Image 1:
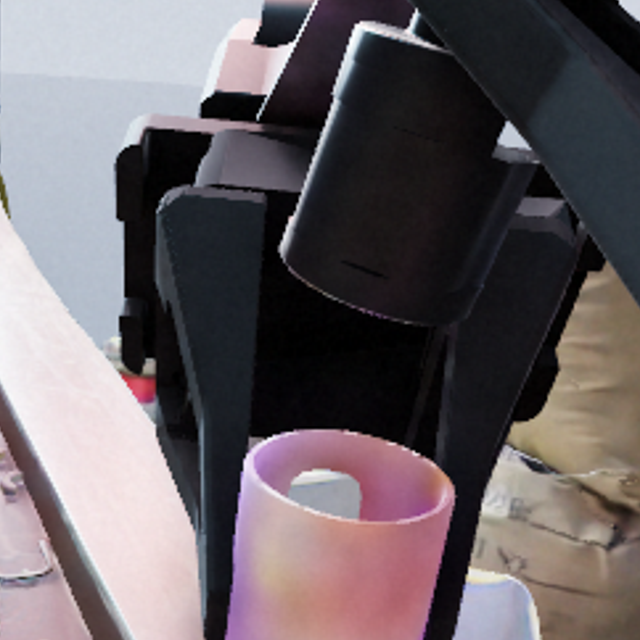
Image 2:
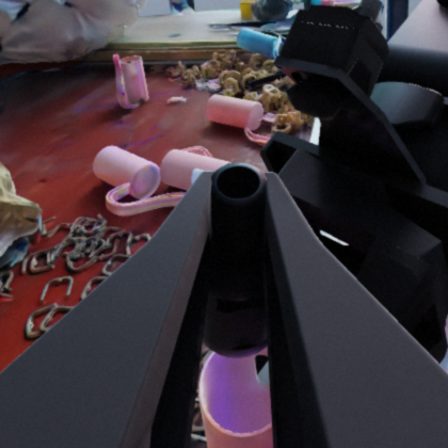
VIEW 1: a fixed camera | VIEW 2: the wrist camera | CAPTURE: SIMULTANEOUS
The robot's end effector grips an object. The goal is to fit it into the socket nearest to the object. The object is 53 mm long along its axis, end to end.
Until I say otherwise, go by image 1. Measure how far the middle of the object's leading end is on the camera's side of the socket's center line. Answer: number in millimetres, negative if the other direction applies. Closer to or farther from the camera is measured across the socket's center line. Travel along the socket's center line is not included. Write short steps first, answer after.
Image 1: leading end at (371, 283), socket at (348, 472)
Image 2: leading end at (237, 308), socket at (245, 380)
Let g be the gap along the axis, d the offset away from image 1's camera, and s the offset to the right in image 1
s ≈ -1.3 mm
In image 1 it looks 26.4 mm out along the axis: 0.9 g + 0.44 d = 26.4
In image 2 it looks 0.2 mm across the axis (right is positive): 0.84 d + 0.54 s = 0.2
Solving: g = 28.8 mm, d = 1.1 mm
Answer: -1.1
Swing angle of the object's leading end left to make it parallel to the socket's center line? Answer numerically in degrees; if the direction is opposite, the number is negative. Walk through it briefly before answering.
Leading end at (371, 283)
20 mm back along its center line: (428, 142)
If it were straight, that would be at (397, 135)
The difference has a component of 31.7 px right
At about 7.93 px/mm, that's 31.7 / 7.93 = 4.0 mm
Its back end leans asin(4.0 / 20) = 12° that way, so its leading end points left
Answer: -12
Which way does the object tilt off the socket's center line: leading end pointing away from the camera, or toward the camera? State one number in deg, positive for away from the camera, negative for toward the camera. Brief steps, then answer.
If it were straight, the object would be seen about 76° from end-on
It's seen about 74° from end-on
Its back end leans 76 - 74 = 2° toward the camera, so its leading end points away from the camera
Answer: +2
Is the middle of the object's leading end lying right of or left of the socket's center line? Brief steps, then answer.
Leading end at (371, 283), socket at (348, 472)
Gap along the axis ≈ 28.8 mm
Pushed straight in, it lands at (340, 467)
Its miss has a component of 8.9 px left
Scale that way ≈ 6.8 px/mm
Offset = 8.9 / 6.8 = 1.3 mm
Answer: left
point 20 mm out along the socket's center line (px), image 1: (370, 347)
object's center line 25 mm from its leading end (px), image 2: (237, 255)
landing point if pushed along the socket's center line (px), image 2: (245, 375)
